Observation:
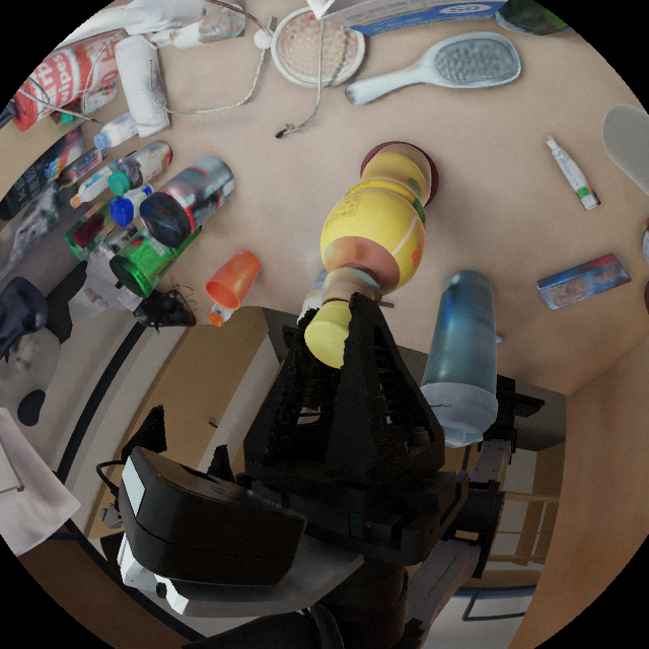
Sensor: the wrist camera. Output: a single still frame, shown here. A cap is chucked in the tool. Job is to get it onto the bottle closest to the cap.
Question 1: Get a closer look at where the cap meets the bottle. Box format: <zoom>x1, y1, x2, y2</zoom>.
<zoom>270, 260, 390, 380</zoom>
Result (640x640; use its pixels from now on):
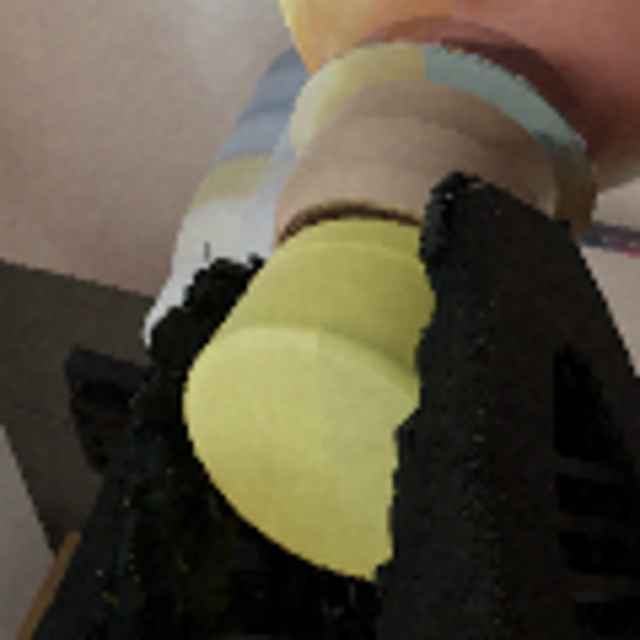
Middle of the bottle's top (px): (391, 285)
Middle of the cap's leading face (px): (402, 351)
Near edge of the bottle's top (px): (421, 209)
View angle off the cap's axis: 47 deg
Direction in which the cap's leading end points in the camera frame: [0.44, -0.61, 0.66]
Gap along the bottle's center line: 5.9 mm
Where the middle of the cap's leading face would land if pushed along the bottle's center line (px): (421, 303)
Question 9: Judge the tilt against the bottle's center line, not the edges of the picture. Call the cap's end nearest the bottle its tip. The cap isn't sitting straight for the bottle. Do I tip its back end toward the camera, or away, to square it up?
Away
